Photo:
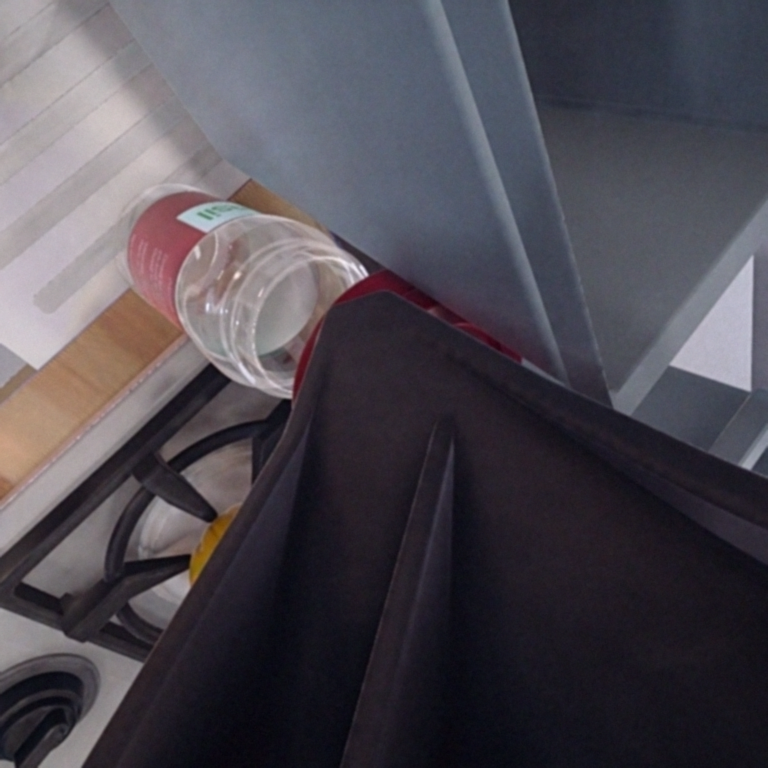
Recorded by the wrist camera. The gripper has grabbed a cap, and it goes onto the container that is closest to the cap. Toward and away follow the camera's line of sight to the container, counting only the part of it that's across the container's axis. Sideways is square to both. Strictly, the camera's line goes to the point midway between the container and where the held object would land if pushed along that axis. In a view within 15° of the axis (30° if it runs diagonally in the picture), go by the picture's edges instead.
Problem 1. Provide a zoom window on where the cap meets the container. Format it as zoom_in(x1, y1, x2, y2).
zoom_in(90, 140, 520, 570)
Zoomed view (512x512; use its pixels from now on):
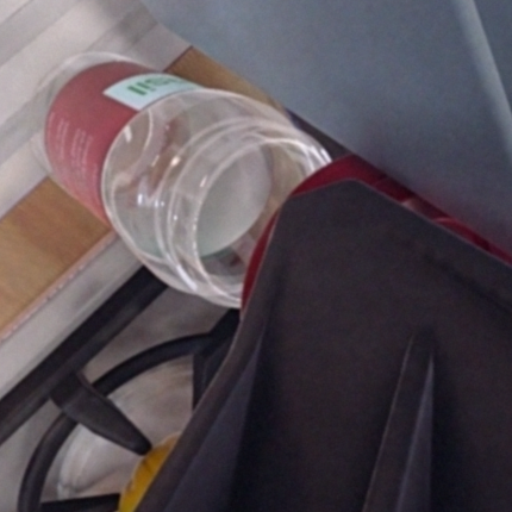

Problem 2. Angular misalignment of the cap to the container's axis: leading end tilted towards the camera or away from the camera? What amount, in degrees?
1° towards

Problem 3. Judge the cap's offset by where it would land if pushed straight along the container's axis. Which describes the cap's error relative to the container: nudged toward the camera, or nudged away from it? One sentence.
It's nudged toward the camera.

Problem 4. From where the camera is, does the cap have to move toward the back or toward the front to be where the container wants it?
back

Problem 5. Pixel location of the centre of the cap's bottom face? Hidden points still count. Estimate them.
(354, 279)

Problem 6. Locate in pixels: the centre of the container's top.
(270, 225)

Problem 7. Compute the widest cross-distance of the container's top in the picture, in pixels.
182

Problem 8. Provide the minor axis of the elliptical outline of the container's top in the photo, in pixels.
147

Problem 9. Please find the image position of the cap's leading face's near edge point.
(263, 225)

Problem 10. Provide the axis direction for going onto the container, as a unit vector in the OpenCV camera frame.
[-0.61, -0.38, 0.70]

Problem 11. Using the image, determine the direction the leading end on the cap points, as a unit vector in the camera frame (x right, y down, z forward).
[-0.62, -0.38, 0.69]

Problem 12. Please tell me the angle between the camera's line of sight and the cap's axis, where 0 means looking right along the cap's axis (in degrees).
46
